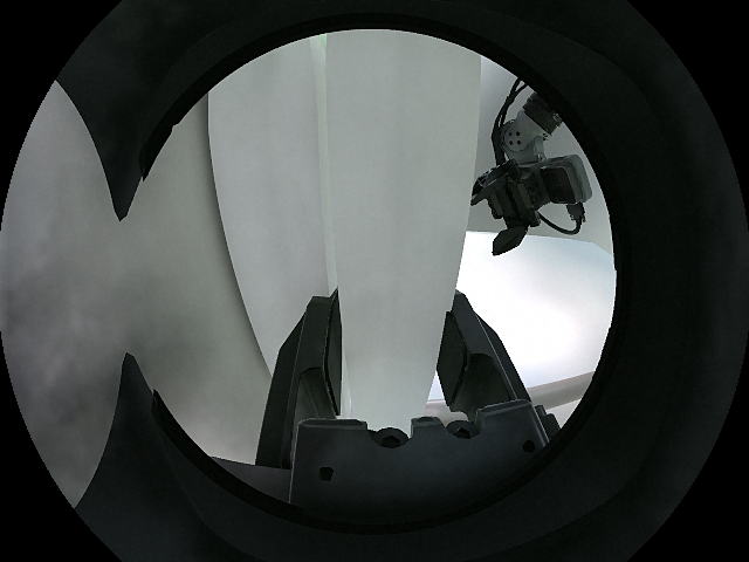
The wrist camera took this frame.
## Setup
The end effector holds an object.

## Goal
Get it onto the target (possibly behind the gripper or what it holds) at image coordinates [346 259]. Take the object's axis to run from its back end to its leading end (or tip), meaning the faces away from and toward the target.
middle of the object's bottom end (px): [349, 247]
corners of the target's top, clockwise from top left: [319, 65], [349, 109], [354, 309], [350, 436]
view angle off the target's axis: 86°
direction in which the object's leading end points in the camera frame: [-1.00, 0.02, -0.04]
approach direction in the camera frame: [-1.00, 0.01, -0.03]
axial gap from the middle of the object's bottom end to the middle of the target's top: 3 mm

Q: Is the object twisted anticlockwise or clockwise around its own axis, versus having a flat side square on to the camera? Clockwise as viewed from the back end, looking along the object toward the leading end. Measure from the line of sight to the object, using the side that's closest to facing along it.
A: anticlockwise

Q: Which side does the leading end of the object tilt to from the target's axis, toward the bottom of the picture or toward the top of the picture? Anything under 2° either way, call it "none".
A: none

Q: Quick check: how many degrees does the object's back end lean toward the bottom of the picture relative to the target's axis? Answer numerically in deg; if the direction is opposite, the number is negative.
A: -1

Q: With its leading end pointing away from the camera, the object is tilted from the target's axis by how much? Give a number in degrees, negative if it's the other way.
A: 0
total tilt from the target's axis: 1°
